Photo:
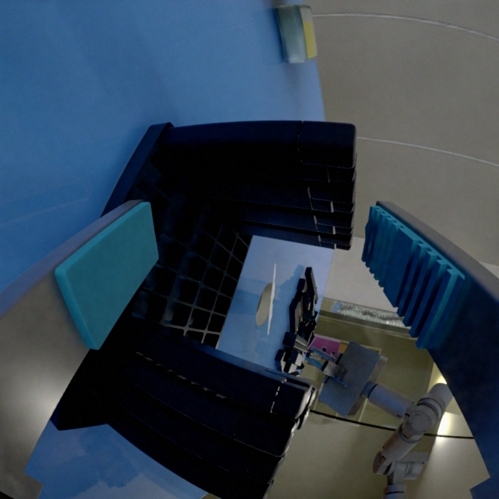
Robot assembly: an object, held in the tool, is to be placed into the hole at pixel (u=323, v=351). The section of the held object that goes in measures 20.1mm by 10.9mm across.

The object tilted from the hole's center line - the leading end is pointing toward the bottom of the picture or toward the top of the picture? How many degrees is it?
down, 16°

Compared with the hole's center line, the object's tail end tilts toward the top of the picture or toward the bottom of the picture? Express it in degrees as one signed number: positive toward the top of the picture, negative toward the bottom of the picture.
16

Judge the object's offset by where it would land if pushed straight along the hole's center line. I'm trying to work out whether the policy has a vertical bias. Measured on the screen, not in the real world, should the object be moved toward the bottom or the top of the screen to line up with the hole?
Top

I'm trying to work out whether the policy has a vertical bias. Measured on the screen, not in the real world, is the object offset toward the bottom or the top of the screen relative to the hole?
Bottom

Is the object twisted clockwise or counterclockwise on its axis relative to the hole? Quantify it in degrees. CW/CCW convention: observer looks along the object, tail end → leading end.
Can't tell exactly from this view: somewhere between 20° clockwise and 11° counterclockwise. A closer look or another angle would help.

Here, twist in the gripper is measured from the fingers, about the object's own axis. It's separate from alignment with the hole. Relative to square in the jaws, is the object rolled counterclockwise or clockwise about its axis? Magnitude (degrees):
Hard to tell from this view: probably between 7° clockwise and 25° counterclockwise. A closer look or another angle would help.
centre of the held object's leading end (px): [319, 355]
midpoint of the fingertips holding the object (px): [311, 353]
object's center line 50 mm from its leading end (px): [312, 354]
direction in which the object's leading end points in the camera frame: [0.58, 0.41, 0.71]

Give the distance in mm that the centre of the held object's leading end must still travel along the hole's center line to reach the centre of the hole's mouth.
Unclear when looking along the axis: about 0 to 19 mm. A side view would settle it.
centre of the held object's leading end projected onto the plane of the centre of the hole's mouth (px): [319, 355]
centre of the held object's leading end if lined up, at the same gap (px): [323, 352]
